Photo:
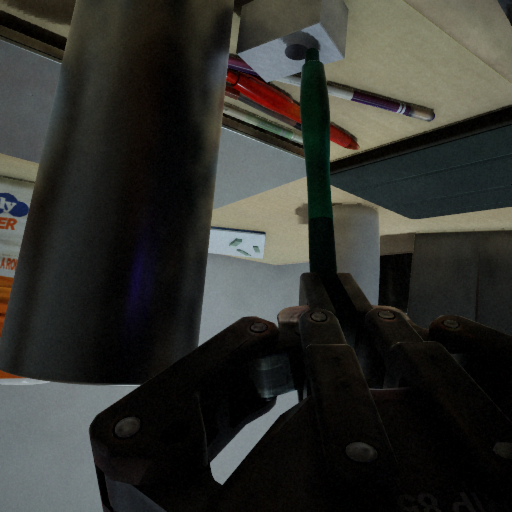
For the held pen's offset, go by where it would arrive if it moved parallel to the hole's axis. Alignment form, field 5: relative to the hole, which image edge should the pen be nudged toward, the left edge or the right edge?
Left edge

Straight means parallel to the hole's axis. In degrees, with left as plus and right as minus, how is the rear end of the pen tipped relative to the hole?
-7°

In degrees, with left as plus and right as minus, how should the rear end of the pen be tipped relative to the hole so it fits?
+7°

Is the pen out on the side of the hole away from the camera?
No

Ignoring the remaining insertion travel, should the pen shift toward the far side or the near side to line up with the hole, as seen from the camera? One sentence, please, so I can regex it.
It should shift toward the far side.

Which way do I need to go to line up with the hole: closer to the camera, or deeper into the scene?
Deeper into the scene.

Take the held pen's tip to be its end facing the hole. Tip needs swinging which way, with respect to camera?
Toward the camera.

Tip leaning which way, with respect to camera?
Away from the camera.

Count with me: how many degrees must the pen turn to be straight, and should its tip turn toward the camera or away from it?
5 degrees, toward the camera.
